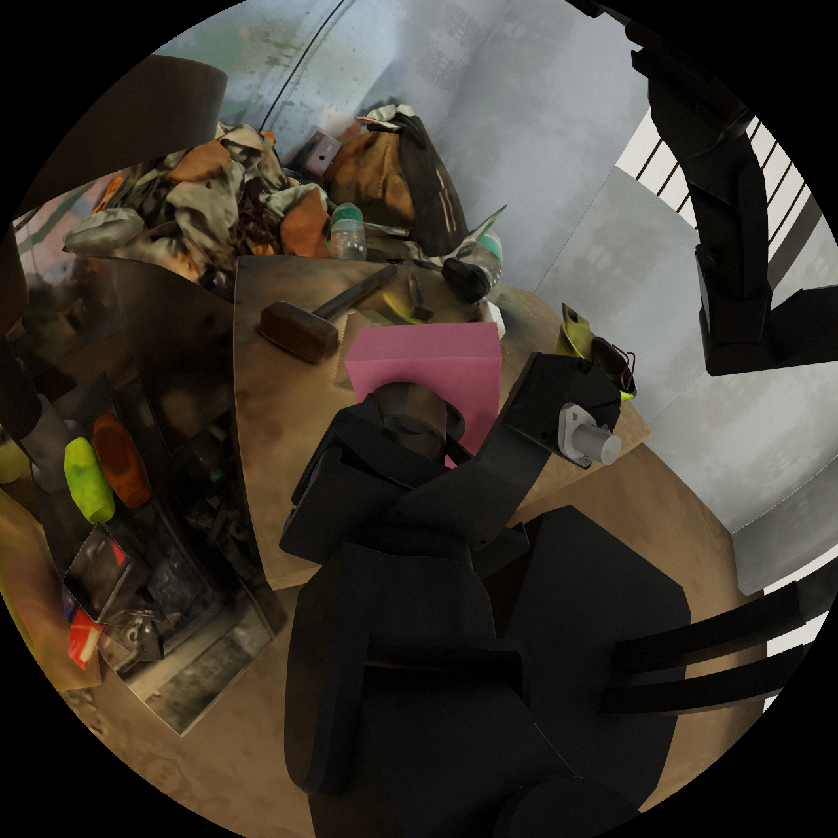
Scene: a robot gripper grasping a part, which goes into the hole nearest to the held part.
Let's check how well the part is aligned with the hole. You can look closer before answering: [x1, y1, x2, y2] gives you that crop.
[280, 300, 480, 500]
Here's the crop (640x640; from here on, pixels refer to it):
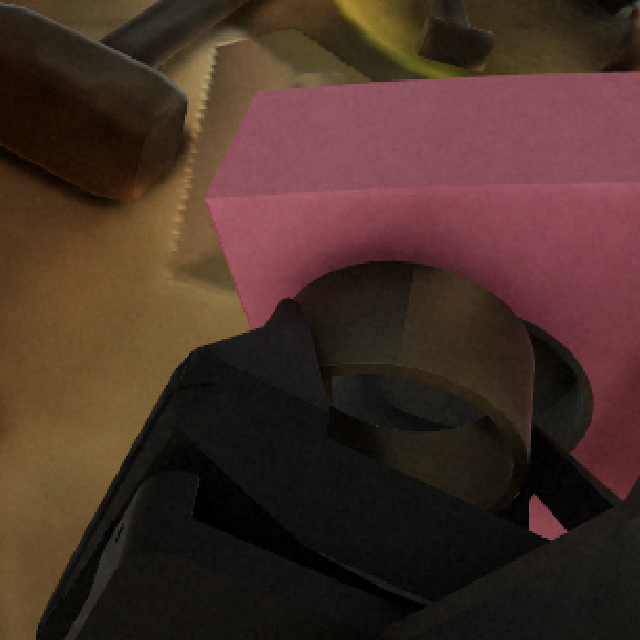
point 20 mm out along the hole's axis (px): [446, 471]
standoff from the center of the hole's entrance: 2.7 mm
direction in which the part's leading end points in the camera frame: [0.10, -0.74, 0.66]
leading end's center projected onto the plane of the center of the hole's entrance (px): [406, 347]
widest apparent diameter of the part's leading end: 257 px
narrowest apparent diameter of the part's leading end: 175 px
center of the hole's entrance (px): [456, 402]
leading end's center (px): [404, 356]
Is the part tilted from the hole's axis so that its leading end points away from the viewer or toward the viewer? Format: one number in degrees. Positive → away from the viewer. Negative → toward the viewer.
0
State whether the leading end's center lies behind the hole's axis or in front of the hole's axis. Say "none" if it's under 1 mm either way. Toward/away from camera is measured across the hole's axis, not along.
in front
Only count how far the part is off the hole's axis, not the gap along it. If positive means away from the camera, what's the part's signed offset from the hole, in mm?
-15.4 mm
